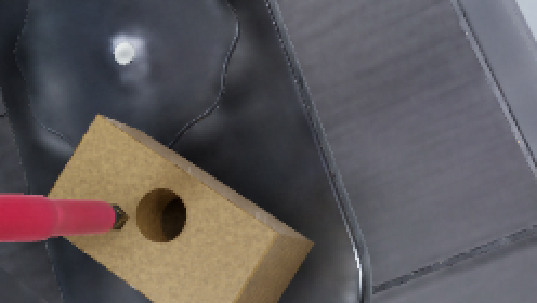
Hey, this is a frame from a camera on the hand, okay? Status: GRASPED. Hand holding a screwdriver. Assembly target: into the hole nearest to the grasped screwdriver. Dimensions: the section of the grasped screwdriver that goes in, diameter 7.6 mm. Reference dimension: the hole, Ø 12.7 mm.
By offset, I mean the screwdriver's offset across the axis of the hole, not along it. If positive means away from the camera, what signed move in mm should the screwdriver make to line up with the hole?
-7.9 mm
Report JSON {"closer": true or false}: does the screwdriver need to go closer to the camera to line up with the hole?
{"closer": true}
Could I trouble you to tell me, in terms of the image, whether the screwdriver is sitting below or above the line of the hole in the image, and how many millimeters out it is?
Below, 2.2 mm
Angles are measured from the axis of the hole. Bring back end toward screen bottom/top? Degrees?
Toward screen top, 5°
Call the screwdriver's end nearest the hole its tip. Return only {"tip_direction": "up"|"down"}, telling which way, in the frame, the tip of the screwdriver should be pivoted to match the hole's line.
{"tip_direction": "down"}
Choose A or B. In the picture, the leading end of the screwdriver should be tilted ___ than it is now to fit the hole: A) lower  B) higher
A
